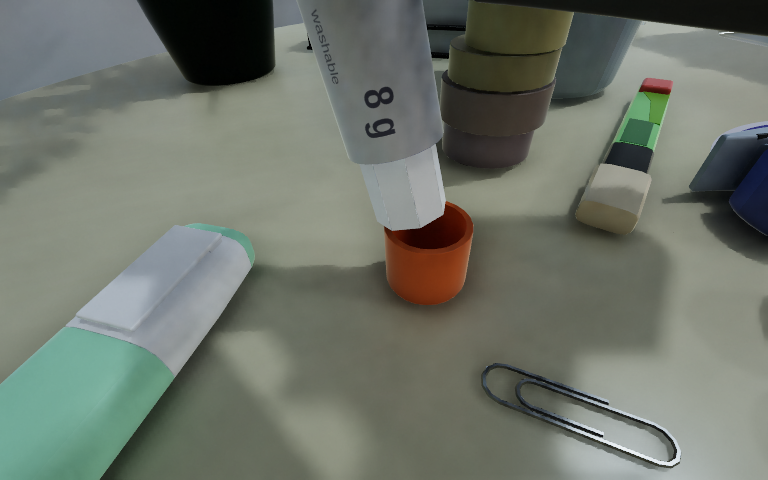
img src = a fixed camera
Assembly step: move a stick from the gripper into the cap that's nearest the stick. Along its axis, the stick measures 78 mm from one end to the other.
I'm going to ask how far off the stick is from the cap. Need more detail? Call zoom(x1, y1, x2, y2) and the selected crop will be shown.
zoom(290, 0, 690, 400)
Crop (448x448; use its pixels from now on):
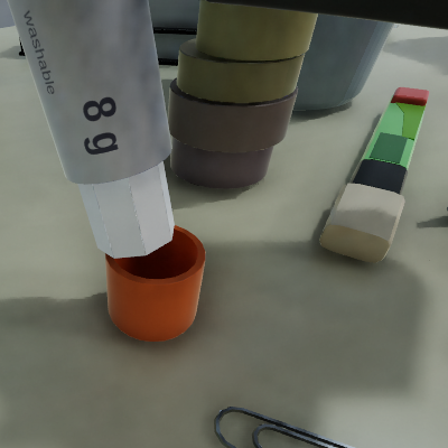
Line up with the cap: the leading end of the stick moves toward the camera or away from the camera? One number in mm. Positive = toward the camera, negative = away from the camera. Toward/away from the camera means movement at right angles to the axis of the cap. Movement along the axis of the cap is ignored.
0.4
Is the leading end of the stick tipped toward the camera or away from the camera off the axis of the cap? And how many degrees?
Toward, 6°
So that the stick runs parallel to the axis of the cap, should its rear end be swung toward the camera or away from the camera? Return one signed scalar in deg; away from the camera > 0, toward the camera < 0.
-6
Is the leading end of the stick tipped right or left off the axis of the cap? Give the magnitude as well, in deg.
Right, 13°
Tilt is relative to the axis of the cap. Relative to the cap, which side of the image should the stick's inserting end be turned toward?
Left
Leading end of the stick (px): (136,236)
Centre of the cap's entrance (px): (154,250)
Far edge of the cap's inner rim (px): (154,225)
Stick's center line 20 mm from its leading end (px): (113,143)
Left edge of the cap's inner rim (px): (112,248)
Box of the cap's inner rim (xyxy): [112, 225, 198, 279]
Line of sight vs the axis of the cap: 51°
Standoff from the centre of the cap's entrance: 3.4 mm
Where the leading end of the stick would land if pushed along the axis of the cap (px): (135,248)
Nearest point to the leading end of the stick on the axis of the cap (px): (155,237)
